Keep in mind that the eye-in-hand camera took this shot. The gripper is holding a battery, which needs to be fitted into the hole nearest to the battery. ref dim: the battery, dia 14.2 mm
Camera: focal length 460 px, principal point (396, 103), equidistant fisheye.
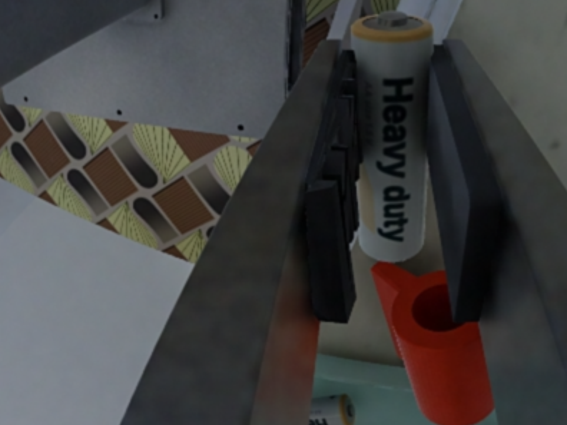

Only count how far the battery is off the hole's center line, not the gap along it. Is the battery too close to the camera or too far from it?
Too far
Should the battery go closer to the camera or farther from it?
Closer
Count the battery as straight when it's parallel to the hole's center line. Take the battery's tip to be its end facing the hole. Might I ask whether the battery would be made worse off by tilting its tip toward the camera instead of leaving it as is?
No
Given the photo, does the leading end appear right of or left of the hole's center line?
left
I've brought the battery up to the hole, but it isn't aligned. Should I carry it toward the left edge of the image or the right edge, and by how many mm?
The right edge, 9 mm
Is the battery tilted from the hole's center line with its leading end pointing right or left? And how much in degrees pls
10 degrees left
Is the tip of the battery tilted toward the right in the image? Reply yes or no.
no
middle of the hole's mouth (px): (443, 306)
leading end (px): (391, 242)
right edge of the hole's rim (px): (474, 299)
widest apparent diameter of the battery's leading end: 64 px
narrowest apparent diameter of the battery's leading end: 43 px
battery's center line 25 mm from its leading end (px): (391, 145)
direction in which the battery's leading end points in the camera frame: [-0.01, 0.91, 0.42]
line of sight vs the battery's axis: 48 degrees
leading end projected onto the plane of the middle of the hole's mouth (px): (407, 306)
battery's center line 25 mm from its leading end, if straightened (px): (368, 145)
